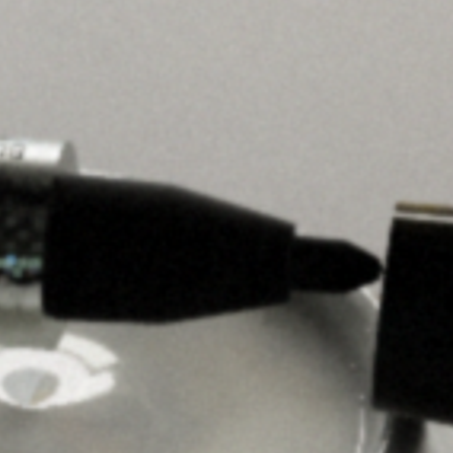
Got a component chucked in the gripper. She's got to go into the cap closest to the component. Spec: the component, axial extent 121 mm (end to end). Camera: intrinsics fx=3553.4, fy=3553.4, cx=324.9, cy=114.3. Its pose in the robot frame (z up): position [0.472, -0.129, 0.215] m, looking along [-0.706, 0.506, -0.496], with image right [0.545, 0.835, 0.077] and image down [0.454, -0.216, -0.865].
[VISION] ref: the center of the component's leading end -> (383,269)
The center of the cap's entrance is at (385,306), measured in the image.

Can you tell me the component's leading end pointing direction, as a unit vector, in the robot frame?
[0.64, 0.77, 0.06]

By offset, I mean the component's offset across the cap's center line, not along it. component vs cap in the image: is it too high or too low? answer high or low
high

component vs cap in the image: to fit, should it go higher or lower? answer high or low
low

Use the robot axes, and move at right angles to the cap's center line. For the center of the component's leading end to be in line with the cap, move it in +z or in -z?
-z

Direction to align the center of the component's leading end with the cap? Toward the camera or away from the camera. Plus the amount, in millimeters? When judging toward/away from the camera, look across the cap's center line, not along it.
Hard to tell from this view: probably between 5.0 mm toward and 15.0 mm away. A closer look or another angle would help.

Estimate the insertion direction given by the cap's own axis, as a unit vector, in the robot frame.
[0.64, 0.77, 0.01]

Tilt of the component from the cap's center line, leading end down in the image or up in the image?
up

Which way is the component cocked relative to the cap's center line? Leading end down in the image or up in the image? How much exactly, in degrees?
up, 2°

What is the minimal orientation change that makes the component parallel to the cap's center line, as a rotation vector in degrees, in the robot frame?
[-2, 2, 0]
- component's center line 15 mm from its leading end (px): (179,254)
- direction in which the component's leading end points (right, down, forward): [0.99, 0.07, -0.10]
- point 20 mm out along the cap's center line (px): (115,274)
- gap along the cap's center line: 0.3 mm
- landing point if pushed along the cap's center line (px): (387,270)
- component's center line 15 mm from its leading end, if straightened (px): (180,246)
